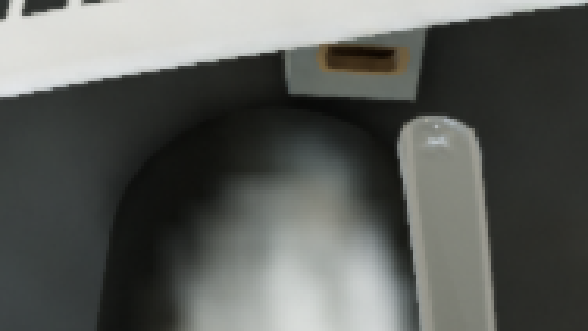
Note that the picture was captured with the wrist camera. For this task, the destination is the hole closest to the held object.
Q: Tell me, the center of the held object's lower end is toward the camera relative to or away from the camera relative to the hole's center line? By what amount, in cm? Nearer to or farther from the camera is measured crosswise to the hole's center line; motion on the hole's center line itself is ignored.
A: away, 1.58 cm
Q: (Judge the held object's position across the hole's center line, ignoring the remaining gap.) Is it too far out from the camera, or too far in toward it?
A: Too far out from the camera, 15.8 mm.
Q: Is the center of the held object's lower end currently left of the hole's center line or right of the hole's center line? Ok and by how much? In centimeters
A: right, 1.65 cm
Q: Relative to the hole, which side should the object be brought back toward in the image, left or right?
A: Left
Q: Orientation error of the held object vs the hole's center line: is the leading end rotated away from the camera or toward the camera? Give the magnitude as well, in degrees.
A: away, 3°
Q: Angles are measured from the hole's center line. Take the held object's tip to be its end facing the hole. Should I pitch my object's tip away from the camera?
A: No.
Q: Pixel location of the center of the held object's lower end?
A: [435, 122]
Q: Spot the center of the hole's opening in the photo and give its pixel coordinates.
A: [362, 59]
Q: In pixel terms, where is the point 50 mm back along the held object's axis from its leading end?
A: [445, 206]
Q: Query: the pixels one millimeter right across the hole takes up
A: 3.3
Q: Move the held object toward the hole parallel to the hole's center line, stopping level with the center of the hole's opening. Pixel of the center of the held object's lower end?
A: [425, 88]
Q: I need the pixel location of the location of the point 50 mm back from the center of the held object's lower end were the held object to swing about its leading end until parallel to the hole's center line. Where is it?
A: [461, 209]
